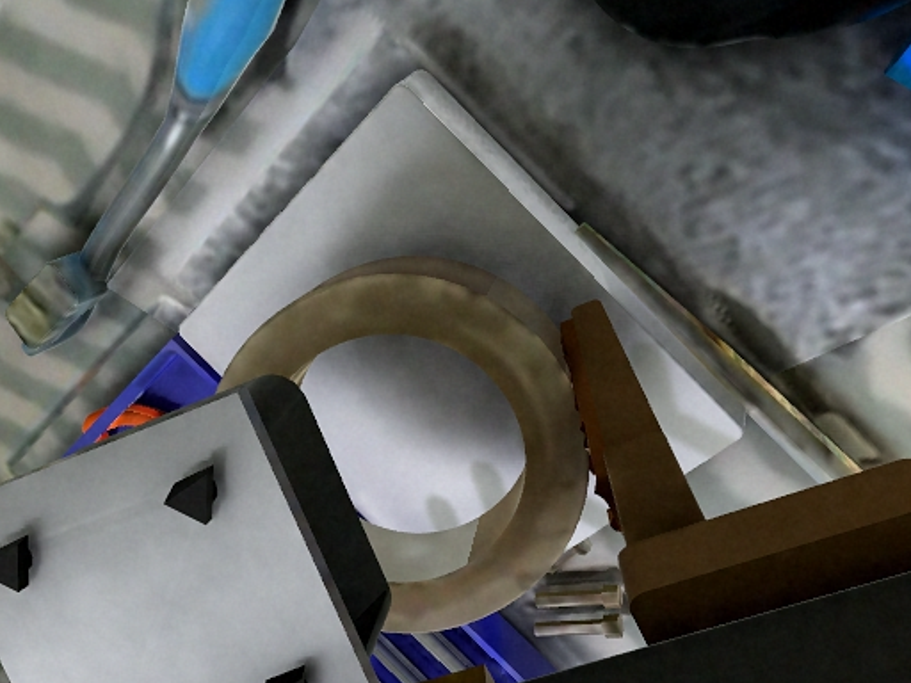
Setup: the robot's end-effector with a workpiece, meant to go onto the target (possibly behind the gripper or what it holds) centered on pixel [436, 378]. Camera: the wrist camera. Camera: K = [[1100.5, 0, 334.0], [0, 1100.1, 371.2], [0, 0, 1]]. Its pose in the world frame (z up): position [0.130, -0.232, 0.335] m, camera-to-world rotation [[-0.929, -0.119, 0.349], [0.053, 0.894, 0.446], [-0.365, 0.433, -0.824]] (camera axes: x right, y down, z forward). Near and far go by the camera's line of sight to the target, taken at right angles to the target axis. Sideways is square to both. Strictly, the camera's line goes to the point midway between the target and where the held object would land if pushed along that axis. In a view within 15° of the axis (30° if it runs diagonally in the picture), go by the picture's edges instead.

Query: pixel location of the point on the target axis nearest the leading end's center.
(408, 420)
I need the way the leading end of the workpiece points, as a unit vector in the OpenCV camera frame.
[0.22, -0.23, 0.95]
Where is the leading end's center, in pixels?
(411, 423)
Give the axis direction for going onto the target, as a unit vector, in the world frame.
[0.00, 0.00, -1.00]
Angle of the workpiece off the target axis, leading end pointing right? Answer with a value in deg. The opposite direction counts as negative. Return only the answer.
-1
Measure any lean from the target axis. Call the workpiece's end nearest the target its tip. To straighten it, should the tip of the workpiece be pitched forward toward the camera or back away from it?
The tip should be pitched forward toward the camera.
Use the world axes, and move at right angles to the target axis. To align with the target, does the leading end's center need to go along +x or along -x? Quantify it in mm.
+x, 1 mm
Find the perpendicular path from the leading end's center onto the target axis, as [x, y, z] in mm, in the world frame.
[0.5, -0.5, 0.0]
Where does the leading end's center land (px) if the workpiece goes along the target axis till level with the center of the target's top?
(439, 381)
